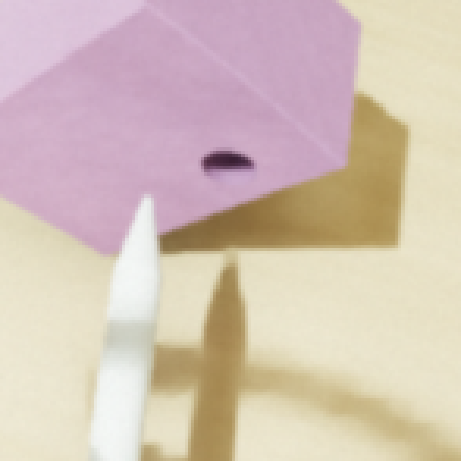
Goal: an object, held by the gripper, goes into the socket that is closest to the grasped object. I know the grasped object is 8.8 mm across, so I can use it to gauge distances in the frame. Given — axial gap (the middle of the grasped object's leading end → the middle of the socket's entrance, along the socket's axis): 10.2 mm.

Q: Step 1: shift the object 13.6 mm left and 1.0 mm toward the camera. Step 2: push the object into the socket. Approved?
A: Not yet. That move goes the wrong way. Swing the object's back end 4 degrees left, pivoting on its leading end. Move the object 13.6 mm right and 1.0 mm toward the camera. Then push it straight in.
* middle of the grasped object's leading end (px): [148, 197]
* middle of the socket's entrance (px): [229, 168]
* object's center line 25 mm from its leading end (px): [132, 314]
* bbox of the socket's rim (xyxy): [201, 151, 258, 184]
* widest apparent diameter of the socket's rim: 57 px
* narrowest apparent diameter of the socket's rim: 32 px
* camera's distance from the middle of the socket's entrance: 18.6 cm
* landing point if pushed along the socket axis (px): [157, 155]
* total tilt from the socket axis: 5 degrees
